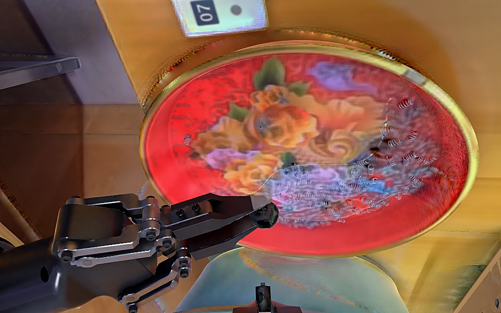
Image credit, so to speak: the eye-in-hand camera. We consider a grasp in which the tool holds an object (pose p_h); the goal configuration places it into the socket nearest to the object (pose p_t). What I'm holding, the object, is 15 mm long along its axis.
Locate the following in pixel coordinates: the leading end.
[262, 282]
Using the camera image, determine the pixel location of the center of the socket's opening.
[263, 223]
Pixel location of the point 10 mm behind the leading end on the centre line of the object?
[263, 302]
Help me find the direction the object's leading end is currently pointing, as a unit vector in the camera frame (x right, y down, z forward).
[-0.03, -0.90, 0.43]
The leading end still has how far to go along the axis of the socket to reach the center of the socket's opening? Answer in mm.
37.9 mm
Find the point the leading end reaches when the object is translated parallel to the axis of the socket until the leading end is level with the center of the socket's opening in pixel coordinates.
[269, 222]
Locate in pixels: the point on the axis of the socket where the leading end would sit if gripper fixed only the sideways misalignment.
[255, 283]
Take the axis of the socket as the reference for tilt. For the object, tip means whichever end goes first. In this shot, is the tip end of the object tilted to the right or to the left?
It's tilted to the left.
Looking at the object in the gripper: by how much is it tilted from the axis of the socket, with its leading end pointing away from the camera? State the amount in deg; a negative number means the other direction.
-14.4
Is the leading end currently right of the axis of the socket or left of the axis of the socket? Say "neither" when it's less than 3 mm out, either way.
Right
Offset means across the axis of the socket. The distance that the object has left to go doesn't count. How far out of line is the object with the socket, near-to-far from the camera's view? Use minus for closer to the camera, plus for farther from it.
-2.5 mm
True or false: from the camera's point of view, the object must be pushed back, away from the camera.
True
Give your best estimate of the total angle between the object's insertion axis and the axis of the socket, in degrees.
16.8°
